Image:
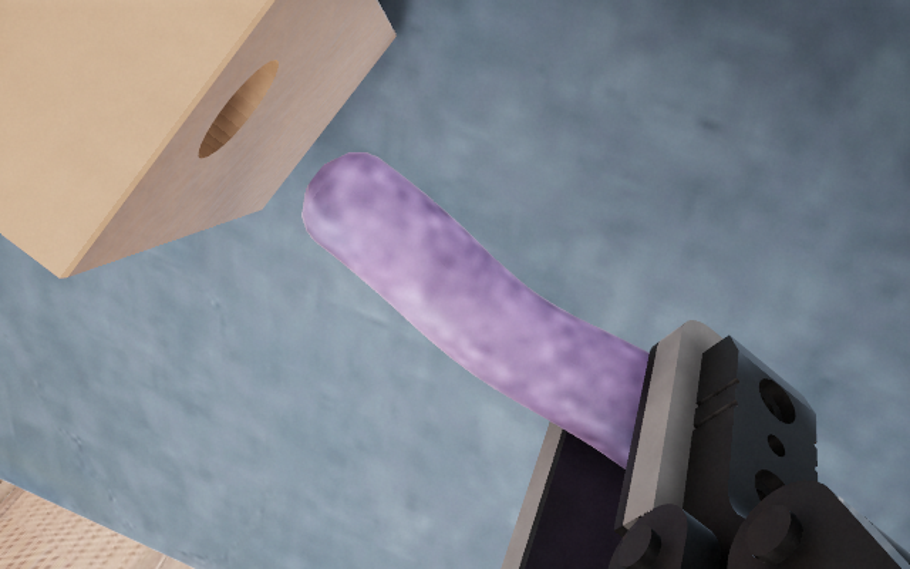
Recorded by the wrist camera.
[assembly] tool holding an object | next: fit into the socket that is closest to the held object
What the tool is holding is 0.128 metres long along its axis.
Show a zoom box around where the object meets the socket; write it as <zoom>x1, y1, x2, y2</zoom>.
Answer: <zoom>150, 10, 700, 560</zoom>
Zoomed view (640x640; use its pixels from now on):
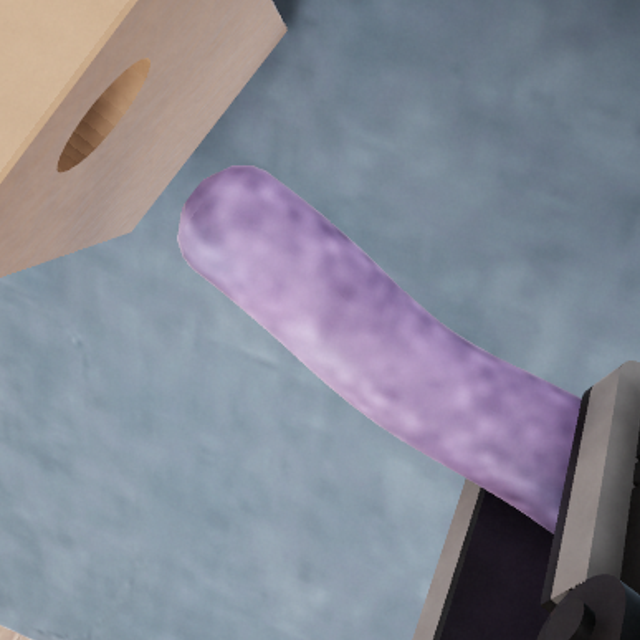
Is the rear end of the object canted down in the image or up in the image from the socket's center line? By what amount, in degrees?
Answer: 1° down
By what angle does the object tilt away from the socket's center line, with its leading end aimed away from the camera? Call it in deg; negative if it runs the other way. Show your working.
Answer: If it were straight, the object would be seen about 84° from end-on
It's seen about 89° from end-on
Its rear end leans 89 - 84 = 5° away from the camera, so its leading end points towards the camera
So: -5
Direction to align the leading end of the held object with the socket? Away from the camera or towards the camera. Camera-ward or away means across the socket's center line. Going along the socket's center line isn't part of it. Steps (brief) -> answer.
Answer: Leading end at (195, 189), socket at (104, 116)
Gap along the axis ≈ 14.1 mm
Pushed straight in, it lands at (100, 113)
Its miss has a component of 5.2 px towards the camera
Scale that way ≈ 1.82 px/mm
Offset = 5.2 / 1.82 = 2.9 mm
So: away
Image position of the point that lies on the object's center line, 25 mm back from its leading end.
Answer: (353, 321)
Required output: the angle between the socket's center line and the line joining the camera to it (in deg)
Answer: 78
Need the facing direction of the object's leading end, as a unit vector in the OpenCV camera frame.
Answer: [-0.76, -0.63, -0.18]
